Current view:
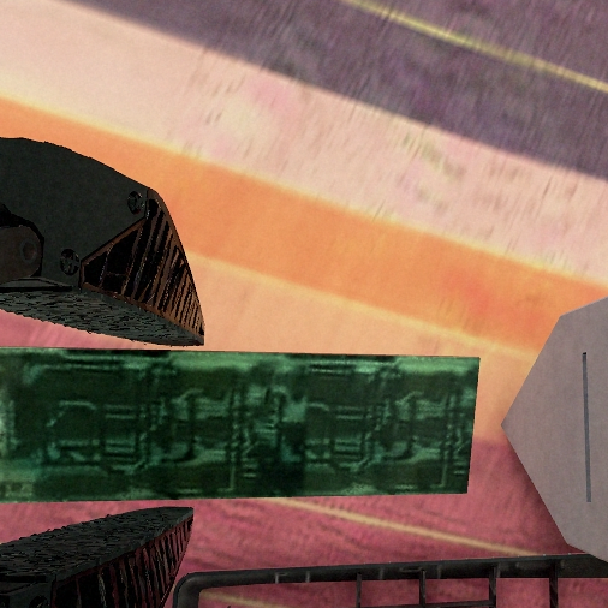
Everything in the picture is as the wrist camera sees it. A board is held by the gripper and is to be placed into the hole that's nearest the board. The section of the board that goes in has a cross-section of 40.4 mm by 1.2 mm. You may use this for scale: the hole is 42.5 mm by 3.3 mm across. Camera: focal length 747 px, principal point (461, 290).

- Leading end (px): (473, 426)
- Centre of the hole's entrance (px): (586, 426)
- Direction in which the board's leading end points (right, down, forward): [0.97, 0.04, 0.23]
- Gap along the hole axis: 32.6 mm
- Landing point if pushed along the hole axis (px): (583, 425)
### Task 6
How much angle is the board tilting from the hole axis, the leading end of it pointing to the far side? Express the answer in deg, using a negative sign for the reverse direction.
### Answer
1
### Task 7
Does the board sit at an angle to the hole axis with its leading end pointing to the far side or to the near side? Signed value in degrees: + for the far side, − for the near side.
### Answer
1
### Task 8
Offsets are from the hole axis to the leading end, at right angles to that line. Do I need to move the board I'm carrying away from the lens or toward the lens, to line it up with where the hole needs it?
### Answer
I need to move it toward the lens.
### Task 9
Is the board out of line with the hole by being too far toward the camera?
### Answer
No
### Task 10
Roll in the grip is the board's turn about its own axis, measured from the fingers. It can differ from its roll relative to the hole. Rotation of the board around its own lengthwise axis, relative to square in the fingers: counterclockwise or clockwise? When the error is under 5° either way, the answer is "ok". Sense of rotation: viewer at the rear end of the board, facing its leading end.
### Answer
Clockwise
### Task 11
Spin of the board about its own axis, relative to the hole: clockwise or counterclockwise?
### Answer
Clockwise
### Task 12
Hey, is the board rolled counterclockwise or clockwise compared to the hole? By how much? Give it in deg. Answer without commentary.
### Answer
22° clockwise
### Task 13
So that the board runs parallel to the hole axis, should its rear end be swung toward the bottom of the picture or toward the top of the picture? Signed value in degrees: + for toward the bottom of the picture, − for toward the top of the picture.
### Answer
0
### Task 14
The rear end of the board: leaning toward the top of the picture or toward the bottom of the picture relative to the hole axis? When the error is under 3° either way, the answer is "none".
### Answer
none
